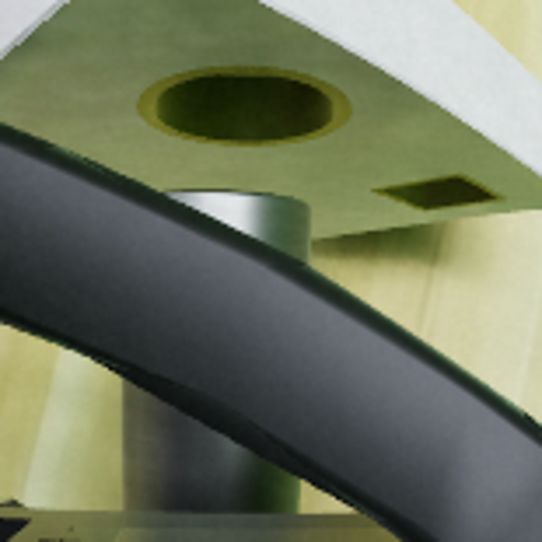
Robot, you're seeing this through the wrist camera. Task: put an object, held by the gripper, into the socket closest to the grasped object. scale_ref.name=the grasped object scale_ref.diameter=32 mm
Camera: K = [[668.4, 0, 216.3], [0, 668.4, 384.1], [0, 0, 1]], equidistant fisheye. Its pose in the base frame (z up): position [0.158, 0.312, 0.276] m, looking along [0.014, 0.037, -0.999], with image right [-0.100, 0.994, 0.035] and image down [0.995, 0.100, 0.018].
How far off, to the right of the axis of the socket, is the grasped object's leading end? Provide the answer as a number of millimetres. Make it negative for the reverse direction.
-4.3
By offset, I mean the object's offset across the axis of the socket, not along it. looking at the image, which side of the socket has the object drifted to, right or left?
left
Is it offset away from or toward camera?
Toward
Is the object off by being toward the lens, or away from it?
Toward the lens, 3.0 mm.
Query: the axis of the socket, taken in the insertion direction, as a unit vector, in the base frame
[-1.00, -0.08, 0.00]
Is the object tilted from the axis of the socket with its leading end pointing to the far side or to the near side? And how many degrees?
Near side, 8°
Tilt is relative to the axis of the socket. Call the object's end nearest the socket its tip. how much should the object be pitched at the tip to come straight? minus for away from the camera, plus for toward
-8°
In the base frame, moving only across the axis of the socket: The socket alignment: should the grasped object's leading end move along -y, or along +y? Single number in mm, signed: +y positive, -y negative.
4.4
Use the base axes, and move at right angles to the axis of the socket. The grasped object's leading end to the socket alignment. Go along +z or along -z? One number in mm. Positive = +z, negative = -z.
-2.8
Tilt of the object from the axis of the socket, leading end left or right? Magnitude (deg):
0°
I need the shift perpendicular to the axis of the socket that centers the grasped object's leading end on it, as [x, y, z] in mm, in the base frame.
[-0.3, 4.4, -2.8]
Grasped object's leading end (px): (218, 202)
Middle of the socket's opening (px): (244, 111)
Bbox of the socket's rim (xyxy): [153, 73, 335, 141]
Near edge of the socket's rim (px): (247, 73)
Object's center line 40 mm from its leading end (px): (212, 433)
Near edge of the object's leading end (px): (216, 189)
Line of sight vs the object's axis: 83°
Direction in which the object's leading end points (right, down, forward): [0.03, -0.99, -0.15]
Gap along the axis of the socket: 18.2 mm
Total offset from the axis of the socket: 5.2 mm
